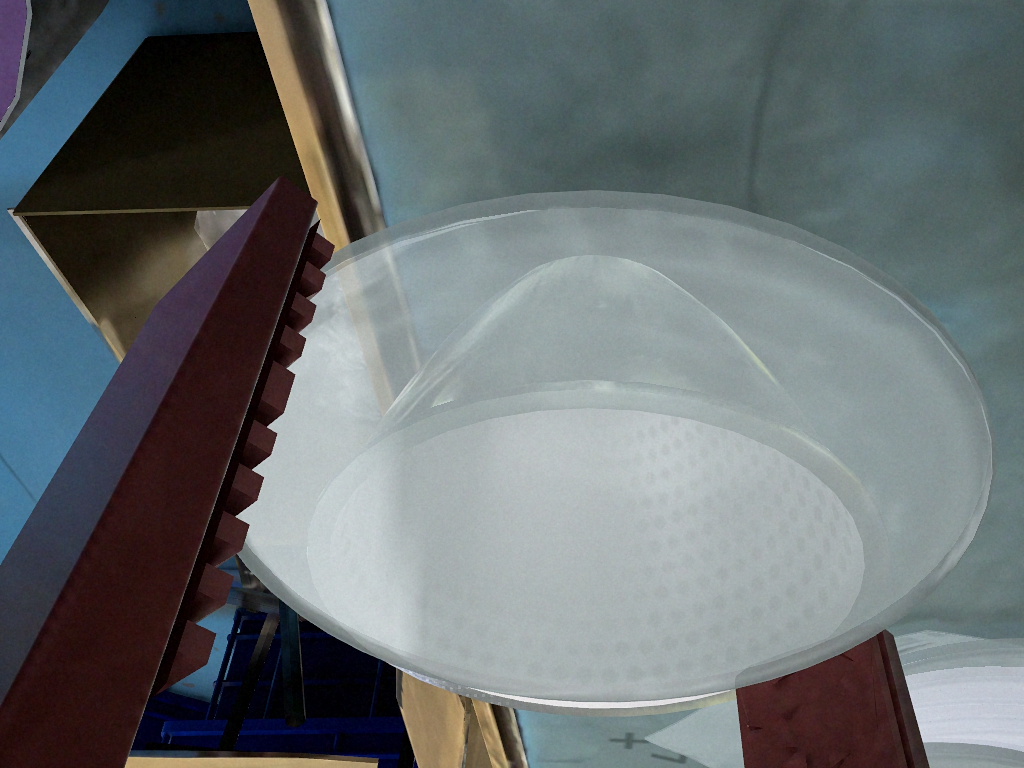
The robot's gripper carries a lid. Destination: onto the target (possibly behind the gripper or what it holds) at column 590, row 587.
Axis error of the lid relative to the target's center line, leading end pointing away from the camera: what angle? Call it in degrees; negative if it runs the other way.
0
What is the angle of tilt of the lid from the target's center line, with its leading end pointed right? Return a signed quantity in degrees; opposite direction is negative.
0
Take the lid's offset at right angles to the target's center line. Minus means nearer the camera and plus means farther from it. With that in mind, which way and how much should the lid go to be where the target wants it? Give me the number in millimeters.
+25 mm
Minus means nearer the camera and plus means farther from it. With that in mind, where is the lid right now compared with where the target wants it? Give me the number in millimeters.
-25 mm
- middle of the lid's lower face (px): (585, 506)
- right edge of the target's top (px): (885, 593)
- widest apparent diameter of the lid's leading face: 781 px
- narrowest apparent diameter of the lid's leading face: 492 px
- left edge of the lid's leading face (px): (220, 500)
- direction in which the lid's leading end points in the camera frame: [0.06, -0.71, 0.70]
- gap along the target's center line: 5 mm
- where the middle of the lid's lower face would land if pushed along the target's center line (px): (585, 470)
